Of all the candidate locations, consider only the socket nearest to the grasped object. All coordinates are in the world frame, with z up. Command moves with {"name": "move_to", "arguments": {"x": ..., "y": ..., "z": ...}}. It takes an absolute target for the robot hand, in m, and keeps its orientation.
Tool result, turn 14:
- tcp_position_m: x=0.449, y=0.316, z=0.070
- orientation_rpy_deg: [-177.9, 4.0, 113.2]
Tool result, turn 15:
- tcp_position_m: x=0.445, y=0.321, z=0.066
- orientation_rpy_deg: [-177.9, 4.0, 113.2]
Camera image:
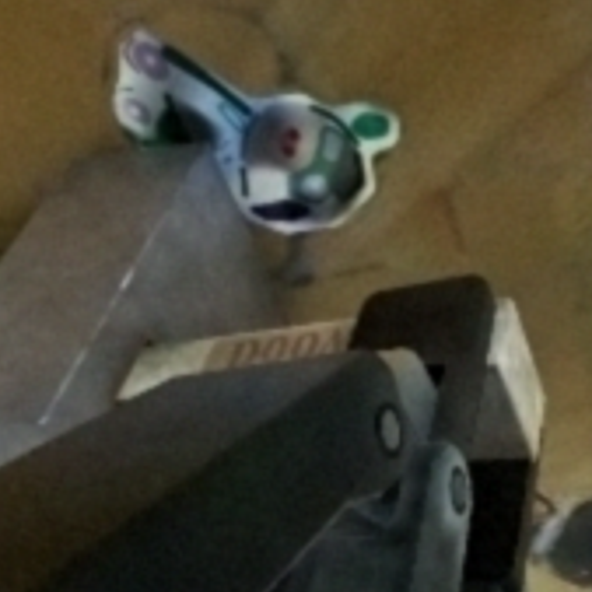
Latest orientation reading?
[-177.9, 4.0, 113.2]
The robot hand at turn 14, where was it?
x=0.449, y=0.316, z=0.070
